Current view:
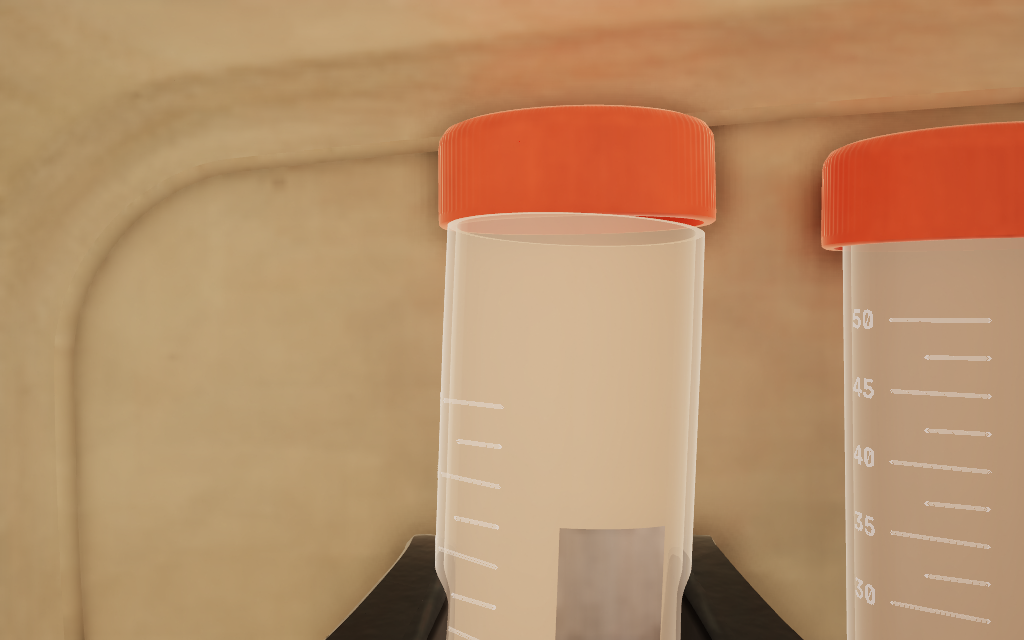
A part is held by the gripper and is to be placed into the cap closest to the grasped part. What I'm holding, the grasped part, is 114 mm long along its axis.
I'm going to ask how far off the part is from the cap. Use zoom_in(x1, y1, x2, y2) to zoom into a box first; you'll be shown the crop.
zoom_in(200, 60, 780, 640)
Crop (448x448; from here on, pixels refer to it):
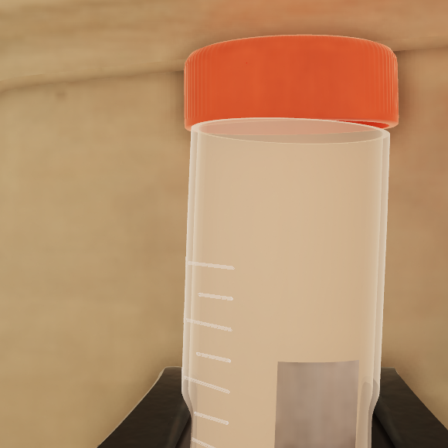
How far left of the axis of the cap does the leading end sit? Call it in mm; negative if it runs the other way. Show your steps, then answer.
Leading end at (289, 132), cap at (290, 128)
Gap along the axis ≈ 1.3 mm
Pushed straight in, it lands at (289, 123)
Its miss has a component of 0.8 px left
Scale that way ≈ 6.33 px/mm
Offset = 0.8 / 6.33 = 0.1 mm
So: 0.1
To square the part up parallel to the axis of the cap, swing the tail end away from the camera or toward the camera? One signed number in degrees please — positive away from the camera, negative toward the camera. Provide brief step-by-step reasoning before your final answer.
Leading end at (289, 132)
30 mm back along its center line: (281, 331)
If it were straight, that would be at (292, 329)
The difference has a component of 2.5 px toward the camera
At about 1.35 px/mm, that's 2.5 / 1.35 = 1.9 mm
Its tail end leans asin(1.9 / 30) = 4° that way, so its leading end points away from the camera
So: 4
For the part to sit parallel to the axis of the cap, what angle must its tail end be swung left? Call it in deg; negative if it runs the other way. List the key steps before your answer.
Leading end at (289, 132)
30 mm back along its center line: (281, 331)
If it were straight, that would be at (292, 329)
The difference has a component of 10.4 px left
At about 6.62 px/mm, that's 10.4 / 6.62 = 1.6 mm
Its tail end leans asin(1.6 / 30) = 3° that way, so its leading end points right
So: -3
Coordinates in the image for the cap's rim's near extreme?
(290, 120)
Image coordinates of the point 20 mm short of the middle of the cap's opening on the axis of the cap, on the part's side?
(292, 249)
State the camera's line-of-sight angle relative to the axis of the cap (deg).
86°
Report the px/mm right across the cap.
6.1
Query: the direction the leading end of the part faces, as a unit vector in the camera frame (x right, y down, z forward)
[0.04, -1.00, 0.03]
